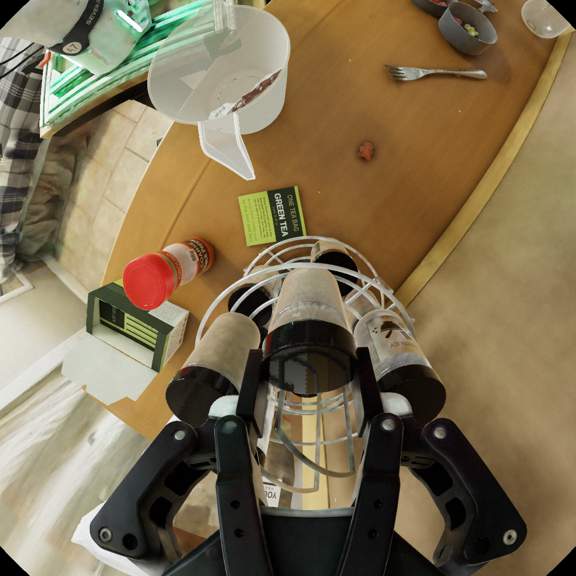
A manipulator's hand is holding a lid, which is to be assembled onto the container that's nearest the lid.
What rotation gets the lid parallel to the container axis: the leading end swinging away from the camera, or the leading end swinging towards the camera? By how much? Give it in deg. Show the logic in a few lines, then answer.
If it were straight, the lid would be seen about 33° from end-on
It's seen about 55° from end-on
Its back end leans 55 - 33 = 22° away from the camera, so its leading end points towards the camera
Final answer: away, 22°

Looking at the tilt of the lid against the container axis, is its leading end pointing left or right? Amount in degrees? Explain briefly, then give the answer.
Leading end at [309, 350]
10 mm back along its center line: [309, 368]
If it were straight, that would be at [309, 362]
The difference has a component of 0.7 px right
At about 2.25 px/mm, that's 0.7 / 2.25 = 0.3 mm
Its back end leans asin(0.3 / 10) = 2° that way, so its leading end points left
Final answer: left, 2°

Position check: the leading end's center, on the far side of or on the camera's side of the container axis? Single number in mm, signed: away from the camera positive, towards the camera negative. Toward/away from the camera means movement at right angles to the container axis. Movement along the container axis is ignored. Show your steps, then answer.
Leading end at [309, 350], container at [309, 341]
Gap along the axis ≈ 10.1 mm
Pushed straight on, it lands at [309, 339]
Its miss has a component of 1.5 px towards the camera
Scale that way ≈ 1.69 px/mm
Offset = 1.5 / 1.69 = 0.9 mm
Final answer: -0.9
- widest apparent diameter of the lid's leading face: 94 px
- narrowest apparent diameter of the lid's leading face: 54 px
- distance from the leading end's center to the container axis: 0.9 mm
